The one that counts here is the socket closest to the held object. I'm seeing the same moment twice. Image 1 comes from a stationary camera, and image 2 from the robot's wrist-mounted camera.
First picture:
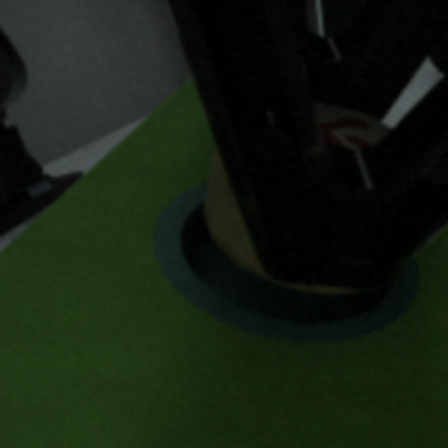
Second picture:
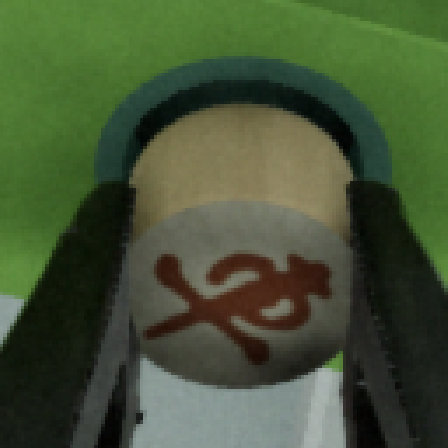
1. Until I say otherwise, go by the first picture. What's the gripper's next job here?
Swing the held object's back end 3° left, pivoting on its leading end. Move the held object 0.9 mm left. Then slide it straight in.
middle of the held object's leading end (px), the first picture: (304, 230)
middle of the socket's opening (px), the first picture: (293, 247)
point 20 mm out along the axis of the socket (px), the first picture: (326, 103)
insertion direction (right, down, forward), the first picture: [-0.27, 0.77, 0.57]
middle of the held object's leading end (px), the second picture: (242, 189)
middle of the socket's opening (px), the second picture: (243, 173)
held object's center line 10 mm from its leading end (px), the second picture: (240, 276)
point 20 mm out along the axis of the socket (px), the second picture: (236, 365)
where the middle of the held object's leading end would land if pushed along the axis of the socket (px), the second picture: (243, 167)
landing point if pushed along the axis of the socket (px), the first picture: (300, 247)
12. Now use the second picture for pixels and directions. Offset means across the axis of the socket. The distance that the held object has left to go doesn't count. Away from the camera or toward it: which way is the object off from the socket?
toward
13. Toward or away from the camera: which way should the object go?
Away from the camera
